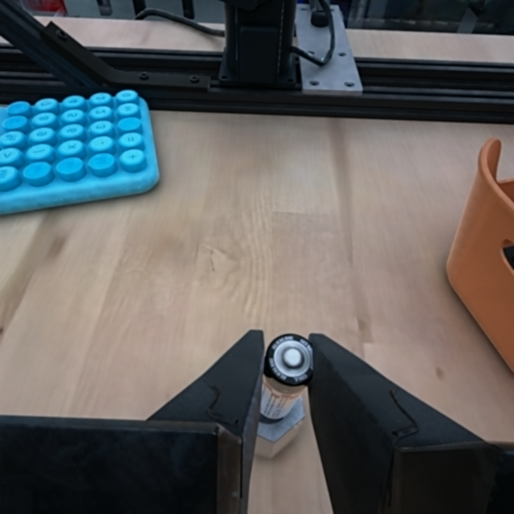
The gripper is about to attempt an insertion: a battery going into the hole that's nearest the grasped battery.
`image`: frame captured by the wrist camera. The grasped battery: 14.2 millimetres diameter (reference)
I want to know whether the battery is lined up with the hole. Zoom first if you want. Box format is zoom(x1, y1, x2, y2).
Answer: zoom(210, 300, 340, 430)
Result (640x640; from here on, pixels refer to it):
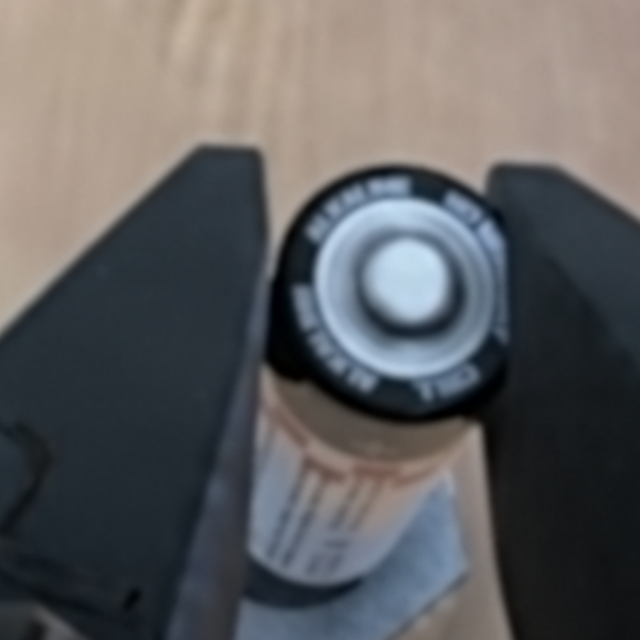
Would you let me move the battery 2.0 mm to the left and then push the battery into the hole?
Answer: Not yet. Tilt the battery's rear end 2.8° to the left and 4.5° further from the camera, pivoting on its lower end. Then make that move, and guide it straight in.
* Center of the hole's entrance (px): [288, 495]
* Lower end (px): [317, 484]
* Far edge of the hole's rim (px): [307, 390]
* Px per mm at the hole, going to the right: 12.8
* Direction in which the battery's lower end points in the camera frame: [-0.06, 0.54, 0.84]
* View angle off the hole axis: 16.7°
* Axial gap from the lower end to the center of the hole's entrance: 5.0 mm
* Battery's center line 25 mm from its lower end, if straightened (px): [340, 366]
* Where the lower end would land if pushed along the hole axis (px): [313, 504]
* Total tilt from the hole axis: 5.3°
